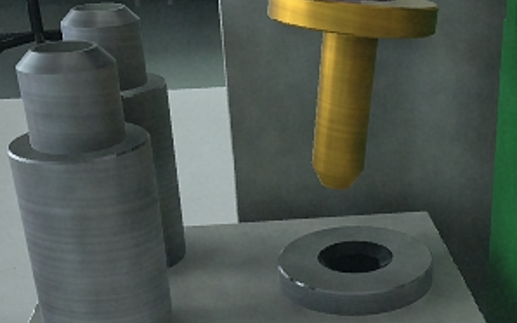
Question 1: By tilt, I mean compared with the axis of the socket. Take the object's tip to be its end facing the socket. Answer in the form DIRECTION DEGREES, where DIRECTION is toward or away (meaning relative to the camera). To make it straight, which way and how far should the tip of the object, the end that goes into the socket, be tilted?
away 3
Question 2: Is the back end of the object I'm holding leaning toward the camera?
No.
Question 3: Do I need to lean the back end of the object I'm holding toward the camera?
Yes.
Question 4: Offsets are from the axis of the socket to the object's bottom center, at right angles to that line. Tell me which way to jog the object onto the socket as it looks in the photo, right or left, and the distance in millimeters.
Right, 2.8 millimeters
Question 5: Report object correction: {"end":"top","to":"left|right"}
{"end":"top","to":"left"}
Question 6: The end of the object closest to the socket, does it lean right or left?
It leans left.
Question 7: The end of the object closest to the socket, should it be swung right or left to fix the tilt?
It should be swung right.
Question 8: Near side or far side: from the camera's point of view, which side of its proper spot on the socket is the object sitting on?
Near side
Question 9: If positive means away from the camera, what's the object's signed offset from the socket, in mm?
-4.5 mm
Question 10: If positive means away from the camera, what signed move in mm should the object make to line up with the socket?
+4.5 mm
